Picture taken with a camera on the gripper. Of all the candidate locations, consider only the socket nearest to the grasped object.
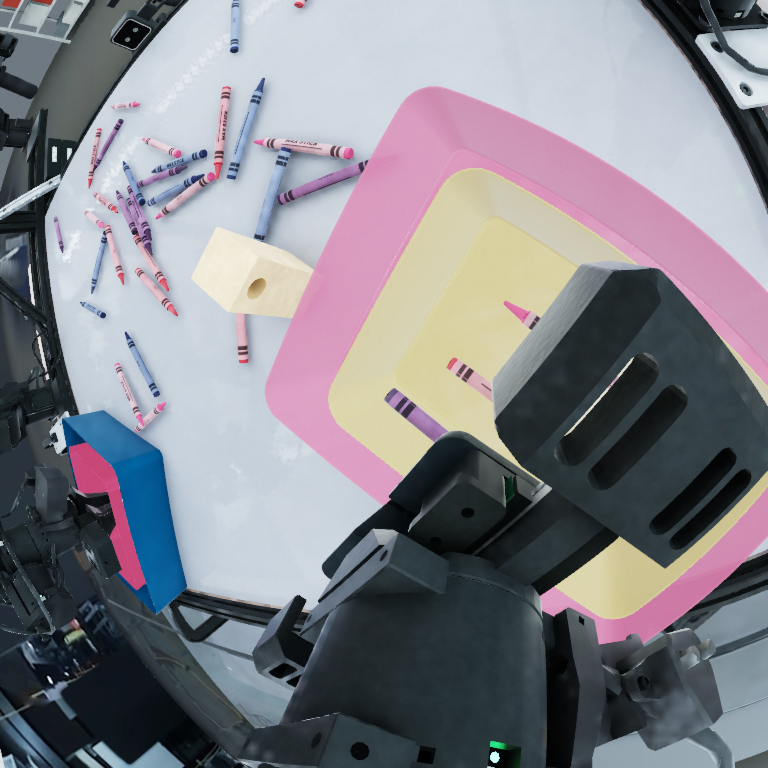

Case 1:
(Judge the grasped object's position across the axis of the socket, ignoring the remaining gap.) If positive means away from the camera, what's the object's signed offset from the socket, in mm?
+3.5 mm
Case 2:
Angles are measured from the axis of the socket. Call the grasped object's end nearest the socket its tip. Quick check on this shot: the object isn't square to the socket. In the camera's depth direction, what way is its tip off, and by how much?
Toward the camera, 3°
